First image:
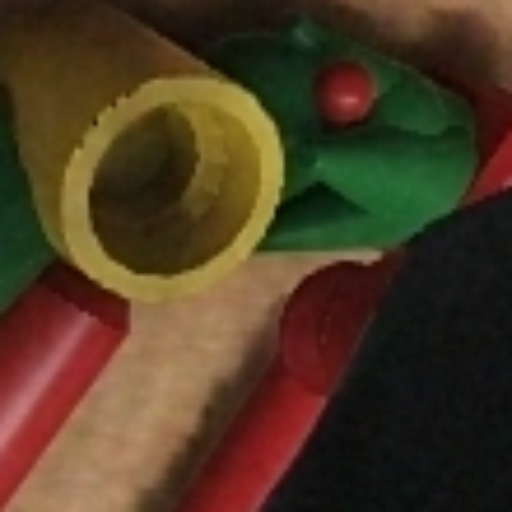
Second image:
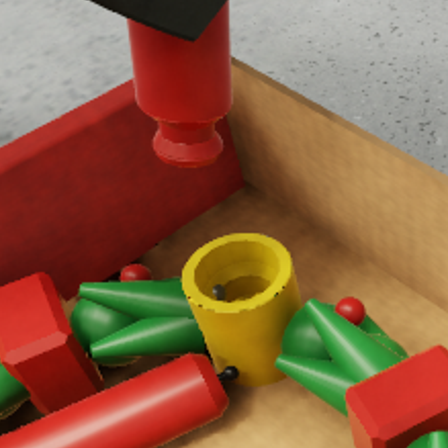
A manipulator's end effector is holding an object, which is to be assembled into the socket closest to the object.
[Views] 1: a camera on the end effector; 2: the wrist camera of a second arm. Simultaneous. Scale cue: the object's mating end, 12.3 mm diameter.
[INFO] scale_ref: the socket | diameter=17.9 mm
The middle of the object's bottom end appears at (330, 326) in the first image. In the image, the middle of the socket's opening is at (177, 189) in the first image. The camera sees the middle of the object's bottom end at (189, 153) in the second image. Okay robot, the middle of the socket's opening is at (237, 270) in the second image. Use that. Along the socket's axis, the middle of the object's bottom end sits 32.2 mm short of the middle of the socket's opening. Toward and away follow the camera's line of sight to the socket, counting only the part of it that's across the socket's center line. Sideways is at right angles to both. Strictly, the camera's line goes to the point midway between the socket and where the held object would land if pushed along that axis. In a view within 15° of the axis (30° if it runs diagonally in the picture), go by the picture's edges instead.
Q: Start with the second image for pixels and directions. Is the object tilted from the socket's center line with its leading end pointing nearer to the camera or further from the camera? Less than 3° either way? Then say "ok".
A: nearer
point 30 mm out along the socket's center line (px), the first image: (327, 300)
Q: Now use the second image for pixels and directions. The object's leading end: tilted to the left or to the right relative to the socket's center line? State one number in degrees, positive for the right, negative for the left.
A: -13
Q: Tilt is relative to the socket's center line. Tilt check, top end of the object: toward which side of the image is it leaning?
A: Right
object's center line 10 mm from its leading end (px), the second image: (185, 101)
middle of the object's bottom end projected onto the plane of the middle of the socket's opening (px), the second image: (230, 274)
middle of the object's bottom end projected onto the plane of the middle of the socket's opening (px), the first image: (168, 204)
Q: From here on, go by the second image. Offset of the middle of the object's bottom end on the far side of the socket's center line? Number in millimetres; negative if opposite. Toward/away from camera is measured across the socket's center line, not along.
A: -0.5
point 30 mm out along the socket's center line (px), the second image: (200, 159)
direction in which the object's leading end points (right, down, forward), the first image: [-0.70, -0.09, 0.71]
